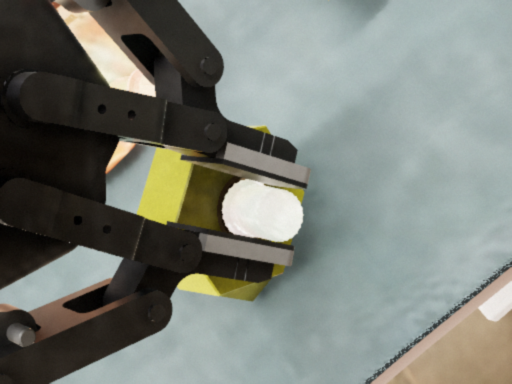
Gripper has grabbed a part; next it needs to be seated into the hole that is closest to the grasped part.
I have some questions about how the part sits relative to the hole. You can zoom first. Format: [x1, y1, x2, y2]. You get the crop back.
[160, 120, 340, 300]
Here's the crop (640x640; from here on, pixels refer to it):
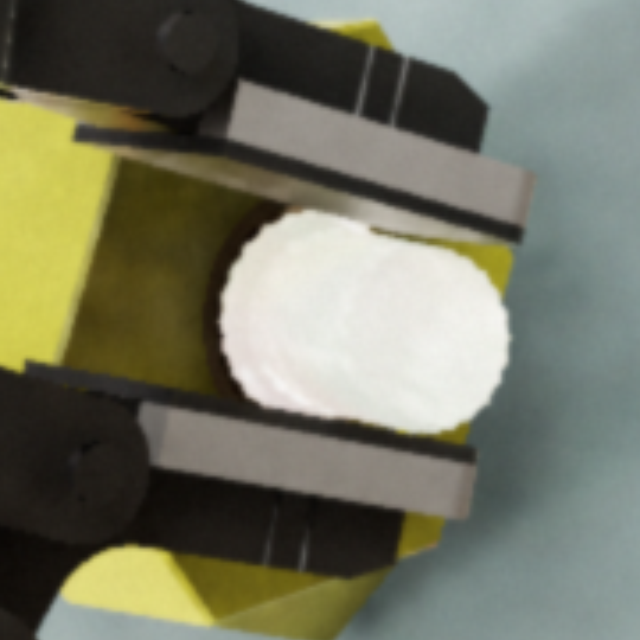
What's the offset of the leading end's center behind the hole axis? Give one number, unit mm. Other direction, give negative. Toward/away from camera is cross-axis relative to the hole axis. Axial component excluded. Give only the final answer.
-3.1
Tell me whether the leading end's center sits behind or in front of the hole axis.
in front
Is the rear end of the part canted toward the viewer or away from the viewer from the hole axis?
toward
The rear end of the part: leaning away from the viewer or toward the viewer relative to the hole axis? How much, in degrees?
11.1° toward
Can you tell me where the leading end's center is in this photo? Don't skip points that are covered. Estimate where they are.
(304, 313)
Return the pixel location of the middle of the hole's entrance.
(298, 317)
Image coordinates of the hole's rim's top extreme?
(306, 205)
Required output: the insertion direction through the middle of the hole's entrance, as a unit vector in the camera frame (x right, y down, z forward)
[-0.69, -0.03, 0.73]
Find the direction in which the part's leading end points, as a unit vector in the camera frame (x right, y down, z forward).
[-0.53, -0.07, 0.85]
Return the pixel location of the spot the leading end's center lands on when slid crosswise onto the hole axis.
(328, 319)
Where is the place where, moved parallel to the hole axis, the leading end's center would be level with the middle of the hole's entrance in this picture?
(275, 311)
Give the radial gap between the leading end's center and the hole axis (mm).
3.1
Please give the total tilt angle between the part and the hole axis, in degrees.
11.4
